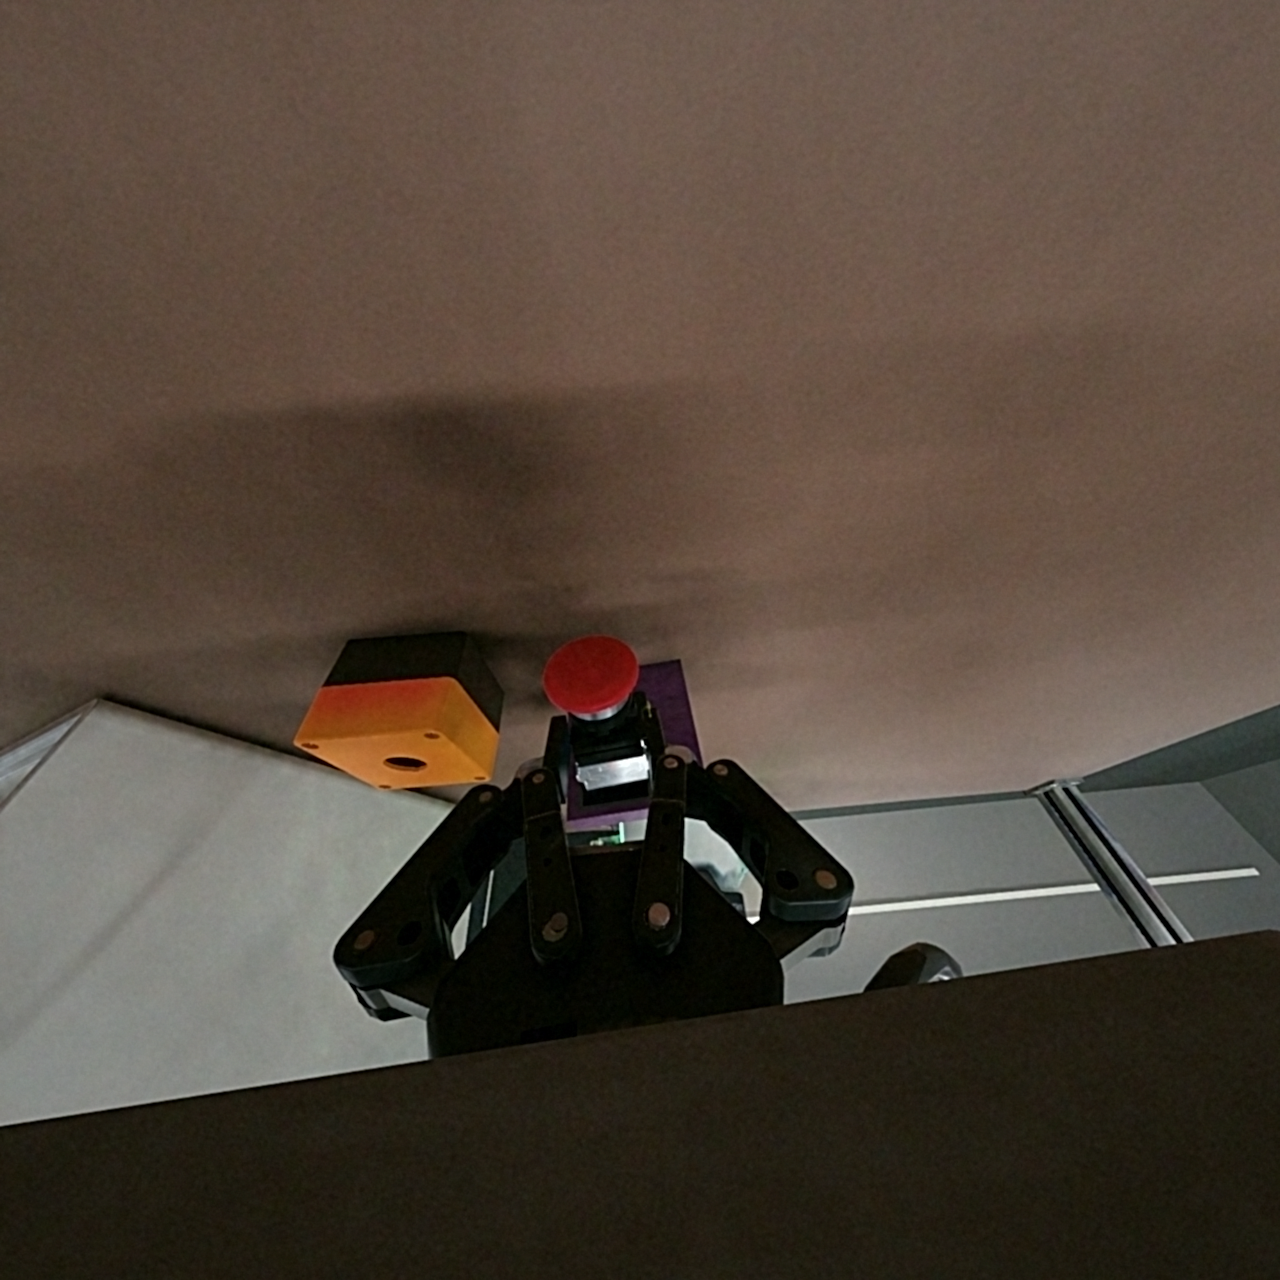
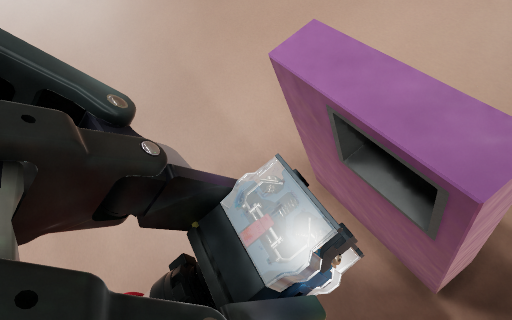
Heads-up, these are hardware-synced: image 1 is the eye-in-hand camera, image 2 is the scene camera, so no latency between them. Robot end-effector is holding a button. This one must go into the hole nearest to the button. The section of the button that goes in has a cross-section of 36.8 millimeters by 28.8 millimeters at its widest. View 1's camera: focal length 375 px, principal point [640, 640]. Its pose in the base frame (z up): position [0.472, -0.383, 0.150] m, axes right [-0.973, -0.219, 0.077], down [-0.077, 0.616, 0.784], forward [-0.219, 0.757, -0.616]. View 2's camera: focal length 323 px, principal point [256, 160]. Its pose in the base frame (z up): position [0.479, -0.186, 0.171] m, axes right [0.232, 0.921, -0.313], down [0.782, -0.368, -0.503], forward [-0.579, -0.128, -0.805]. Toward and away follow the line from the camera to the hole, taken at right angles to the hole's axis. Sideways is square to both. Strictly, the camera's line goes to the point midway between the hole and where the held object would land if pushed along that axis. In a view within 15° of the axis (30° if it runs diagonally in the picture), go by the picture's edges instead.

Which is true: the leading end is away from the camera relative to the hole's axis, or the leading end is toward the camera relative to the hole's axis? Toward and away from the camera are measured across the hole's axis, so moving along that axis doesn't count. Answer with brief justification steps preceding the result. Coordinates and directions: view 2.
View 2: leading end at [324, 201], hole at [380, 172]
View 1: leading end at [615, 761], hole at [613, 774]
Let g be the gap along the axis, d the offset away from view 2's camera, and s the offset downward in view 2
s ≈ -3.9 mm
In view 2 it looks 18.7 mm out along the axis: 0.94 g + 0.34 d + 0.01 s = 18.7
In view 1 it looks 4.4 mm across the axis (right is positive): 0.76 d - 0.64 s = 4.4
Solving: g = 19.0 mm, d = 2.5 mm
Final answer: away
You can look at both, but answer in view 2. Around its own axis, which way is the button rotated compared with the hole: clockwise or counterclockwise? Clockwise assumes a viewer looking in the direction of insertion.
counterclockwise
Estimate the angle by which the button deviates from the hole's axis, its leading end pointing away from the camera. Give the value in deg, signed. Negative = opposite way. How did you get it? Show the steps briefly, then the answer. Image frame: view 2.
Leading end at [324, 201]
50 mm back along its center line: [206, 298]
If it were straight, that would be at [199, 304]
The difference has a component of 7.2 px away from the camera
At about 0.96 px/mm, that's 7.2 / 0.96 = 7.5 mm
Its rear end leans asin(7.5 / 50) = 9° that way, so its leading end points toward the camera
Final answer: -9
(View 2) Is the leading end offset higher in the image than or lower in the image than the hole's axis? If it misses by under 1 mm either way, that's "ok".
higher
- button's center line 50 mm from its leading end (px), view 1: [601, 707]
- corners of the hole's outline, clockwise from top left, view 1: [582, 755], [642, 745], [648, 796], [582, 806]
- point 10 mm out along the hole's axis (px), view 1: [610, 769]
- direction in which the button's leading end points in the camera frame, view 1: [0.09, 0.71, 0.70]
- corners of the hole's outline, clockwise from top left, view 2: [332, 112], [437, 189], [427, 232], [343, 161]
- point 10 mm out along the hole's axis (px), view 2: [355, 192]
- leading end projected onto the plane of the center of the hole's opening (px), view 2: [369, 164]
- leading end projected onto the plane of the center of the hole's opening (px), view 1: [621, 772]
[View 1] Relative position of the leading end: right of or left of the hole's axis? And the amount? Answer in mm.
right, 4.4 mm
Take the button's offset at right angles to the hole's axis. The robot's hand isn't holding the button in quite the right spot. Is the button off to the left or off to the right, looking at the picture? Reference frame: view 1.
It's off to the right.
